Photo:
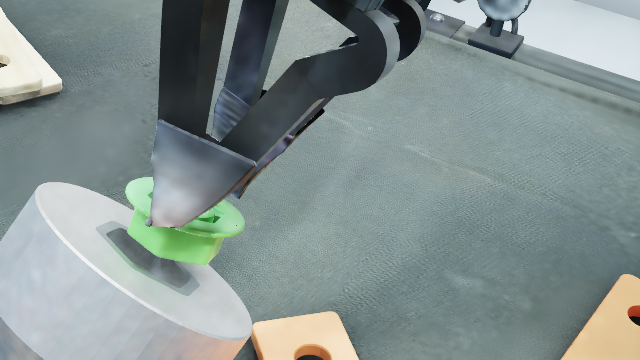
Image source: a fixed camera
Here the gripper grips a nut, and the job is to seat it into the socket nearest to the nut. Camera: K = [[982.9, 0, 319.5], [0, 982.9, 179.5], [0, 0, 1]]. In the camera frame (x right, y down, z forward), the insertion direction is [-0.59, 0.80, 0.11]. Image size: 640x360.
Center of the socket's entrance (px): (149, 257)
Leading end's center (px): (173, 242)
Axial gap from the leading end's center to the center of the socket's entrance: 5.9 mm
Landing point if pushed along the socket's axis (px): (161, 259)

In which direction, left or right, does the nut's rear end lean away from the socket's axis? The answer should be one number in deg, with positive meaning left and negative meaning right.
+15

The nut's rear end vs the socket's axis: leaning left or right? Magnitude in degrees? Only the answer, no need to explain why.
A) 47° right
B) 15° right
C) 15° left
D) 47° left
C

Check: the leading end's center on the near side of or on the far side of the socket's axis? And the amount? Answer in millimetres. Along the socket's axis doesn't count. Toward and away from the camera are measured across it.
Far side, 5.6 mm

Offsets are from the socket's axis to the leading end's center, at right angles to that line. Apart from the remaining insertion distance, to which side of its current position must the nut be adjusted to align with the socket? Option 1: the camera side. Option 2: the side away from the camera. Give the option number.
1

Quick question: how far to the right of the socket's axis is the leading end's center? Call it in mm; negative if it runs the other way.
+3.2

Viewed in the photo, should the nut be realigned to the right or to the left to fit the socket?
Left

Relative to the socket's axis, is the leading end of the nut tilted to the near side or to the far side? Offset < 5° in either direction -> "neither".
Far side
